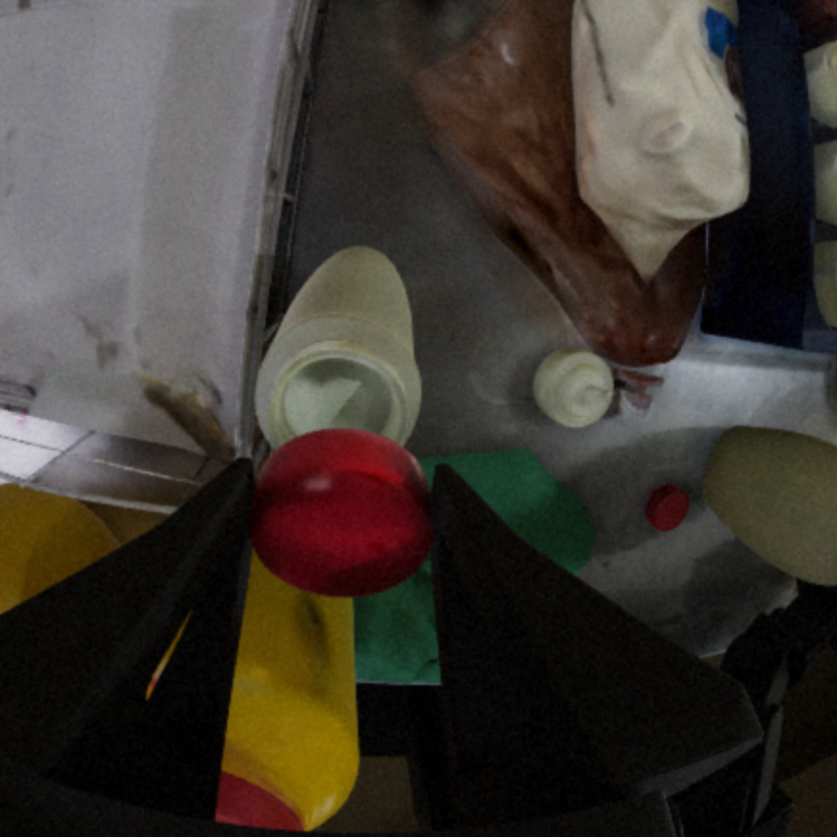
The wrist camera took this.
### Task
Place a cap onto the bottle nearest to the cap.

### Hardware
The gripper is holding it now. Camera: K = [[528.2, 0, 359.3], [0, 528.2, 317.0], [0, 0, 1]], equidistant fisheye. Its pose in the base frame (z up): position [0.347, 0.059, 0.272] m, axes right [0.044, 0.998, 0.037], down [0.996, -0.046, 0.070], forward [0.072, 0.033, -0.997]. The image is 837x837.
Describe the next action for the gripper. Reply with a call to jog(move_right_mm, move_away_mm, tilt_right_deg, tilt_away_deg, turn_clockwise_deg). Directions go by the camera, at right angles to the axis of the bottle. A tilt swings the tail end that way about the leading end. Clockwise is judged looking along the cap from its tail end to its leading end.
jog(-1.2, -15.9, 2, -17, 0)

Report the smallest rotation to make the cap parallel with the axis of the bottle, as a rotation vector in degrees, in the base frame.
[-3, -16, 0]

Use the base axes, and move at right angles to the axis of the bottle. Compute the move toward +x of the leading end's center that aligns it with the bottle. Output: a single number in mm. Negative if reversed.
-16

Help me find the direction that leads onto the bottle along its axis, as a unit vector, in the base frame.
[0.00, 0.00, -1.00]

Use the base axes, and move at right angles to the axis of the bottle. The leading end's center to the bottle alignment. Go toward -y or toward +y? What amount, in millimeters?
0 mm

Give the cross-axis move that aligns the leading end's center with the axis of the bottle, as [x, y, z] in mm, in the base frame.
[-16.0, -0.4, 0.0]

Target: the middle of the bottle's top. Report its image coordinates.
(337, 420)

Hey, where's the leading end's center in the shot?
(342, 499)

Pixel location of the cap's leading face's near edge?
(341, 427)

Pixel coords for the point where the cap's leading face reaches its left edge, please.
(256, 496)

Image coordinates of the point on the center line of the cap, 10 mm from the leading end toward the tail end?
(341, 530)

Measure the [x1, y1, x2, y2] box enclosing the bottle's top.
[266, 349, 408, 485]

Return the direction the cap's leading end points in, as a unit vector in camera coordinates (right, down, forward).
[0.00, -0.35, 0.94]

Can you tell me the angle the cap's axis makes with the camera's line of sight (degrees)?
40.3

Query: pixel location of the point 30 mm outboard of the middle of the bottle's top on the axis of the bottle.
(336, 464)

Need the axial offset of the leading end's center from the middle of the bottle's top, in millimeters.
9

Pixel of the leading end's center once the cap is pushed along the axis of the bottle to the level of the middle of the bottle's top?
(342, 484)
